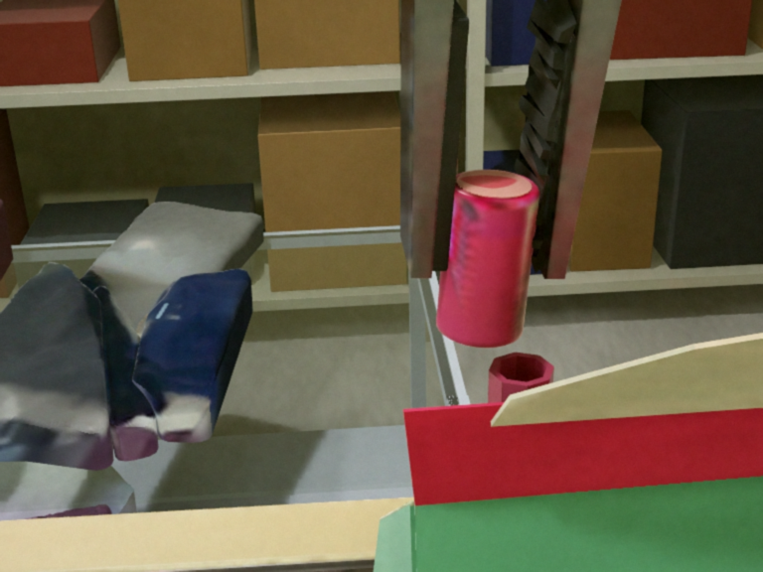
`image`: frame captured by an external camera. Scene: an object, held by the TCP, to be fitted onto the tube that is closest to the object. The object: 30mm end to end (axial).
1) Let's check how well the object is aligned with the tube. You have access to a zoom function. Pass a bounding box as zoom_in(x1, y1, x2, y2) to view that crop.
zoom_in(320, 130, 620, 430)
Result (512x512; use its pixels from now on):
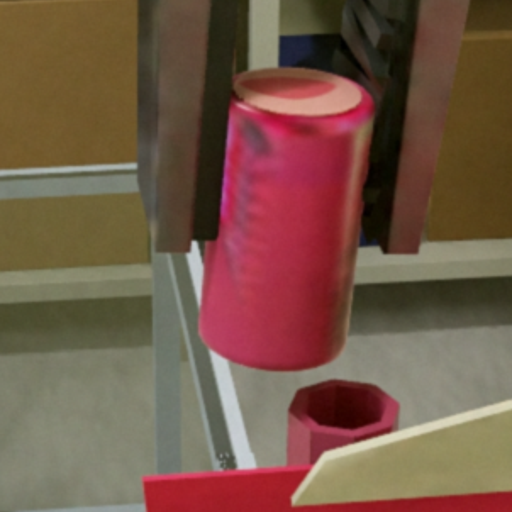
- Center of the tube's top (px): (343, 407)
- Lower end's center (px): (271, 337)
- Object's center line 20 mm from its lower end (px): (288, 177)
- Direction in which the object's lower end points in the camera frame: [-0.05, 0.89, 0.44]
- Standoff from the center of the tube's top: 7.7 mm
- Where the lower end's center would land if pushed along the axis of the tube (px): (270, 395)
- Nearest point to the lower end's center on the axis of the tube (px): (345, 348)
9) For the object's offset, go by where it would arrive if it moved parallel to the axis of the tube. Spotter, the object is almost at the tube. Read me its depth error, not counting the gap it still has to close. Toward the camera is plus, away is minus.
-2.1 mm
